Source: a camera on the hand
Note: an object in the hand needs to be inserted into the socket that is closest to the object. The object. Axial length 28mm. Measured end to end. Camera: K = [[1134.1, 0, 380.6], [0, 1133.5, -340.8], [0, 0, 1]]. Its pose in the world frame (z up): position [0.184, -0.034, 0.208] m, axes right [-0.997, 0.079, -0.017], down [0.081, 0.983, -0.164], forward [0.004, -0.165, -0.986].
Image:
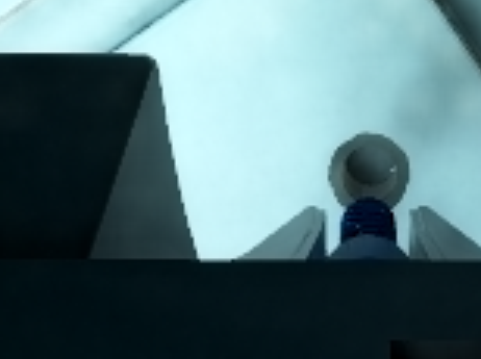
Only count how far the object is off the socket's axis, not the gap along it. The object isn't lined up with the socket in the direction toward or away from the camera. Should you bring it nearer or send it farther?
Nearer
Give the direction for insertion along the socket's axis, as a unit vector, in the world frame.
[0.00, 0.00, -1.00]
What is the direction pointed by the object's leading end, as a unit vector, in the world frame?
[0.01, -0.05, -1.00]
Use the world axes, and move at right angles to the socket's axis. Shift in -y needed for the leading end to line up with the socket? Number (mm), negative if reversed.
+3.8
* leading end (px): (368, 225)
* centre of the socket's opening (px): (369, 174)
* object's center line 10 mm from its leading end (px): (367, 252)
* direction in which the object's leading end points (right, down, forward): [0.00, 0.12, 0.99]
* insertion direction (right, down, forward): [0.02, 0.16, 0.99]
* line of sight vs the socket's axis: 15°
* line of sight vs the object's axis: 20°
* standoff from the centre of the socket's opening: 12.3 mm
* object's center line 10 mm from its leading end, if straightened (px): (366, 248)
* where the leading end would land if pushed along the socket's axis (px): (370, 199)
